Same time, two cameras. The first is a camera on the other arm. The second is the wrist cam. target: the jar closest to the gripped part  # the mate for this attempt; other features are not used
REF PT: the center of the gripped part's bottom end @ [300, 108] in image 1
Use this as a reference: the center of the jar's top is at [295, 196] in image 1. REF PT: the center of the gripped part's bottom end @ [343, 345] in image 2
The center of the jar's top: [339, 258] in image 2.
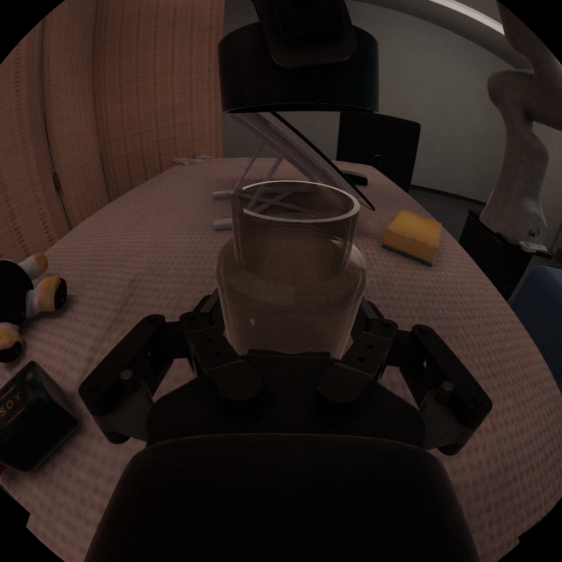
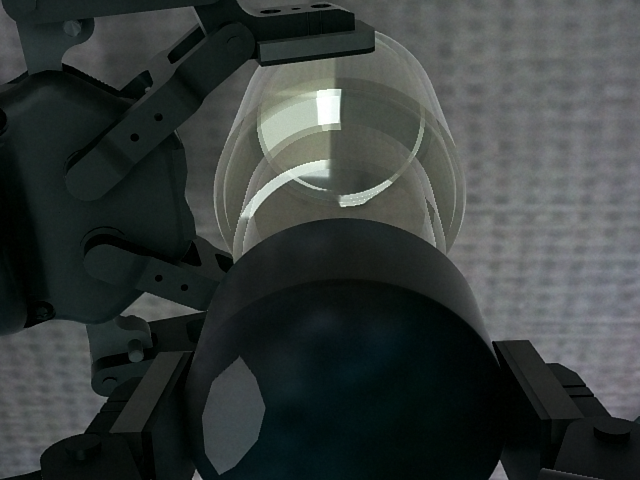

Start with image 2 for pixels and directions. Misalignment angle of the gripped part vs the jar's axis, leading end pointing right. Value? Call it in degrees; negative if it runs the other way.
0

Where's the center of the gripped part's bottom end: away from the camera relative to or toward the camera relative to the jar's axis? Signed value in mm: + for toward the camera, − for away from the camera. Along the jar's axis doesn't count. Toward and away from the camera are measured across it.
-0.4

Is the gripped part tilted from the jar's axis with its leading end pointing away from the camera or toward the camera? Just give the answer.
away

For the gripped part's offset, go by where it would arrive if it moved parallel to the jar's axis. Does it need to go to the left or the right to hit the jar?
left

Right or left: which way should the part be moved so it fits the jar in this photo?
left
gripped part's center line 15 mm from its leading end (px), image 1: [299, 72]
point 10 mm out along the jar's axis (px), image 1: [296, 173]
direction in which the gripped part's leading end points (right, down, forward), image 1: [0.04, 0.80, 0.60]
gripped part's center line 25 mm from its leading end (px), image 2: [344, 418]
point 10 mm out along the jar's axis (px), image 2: [339, 278]
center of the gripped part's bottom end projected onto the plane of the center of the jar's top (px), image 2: [342, 259]
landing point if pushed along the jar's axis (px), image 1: [296, 195]
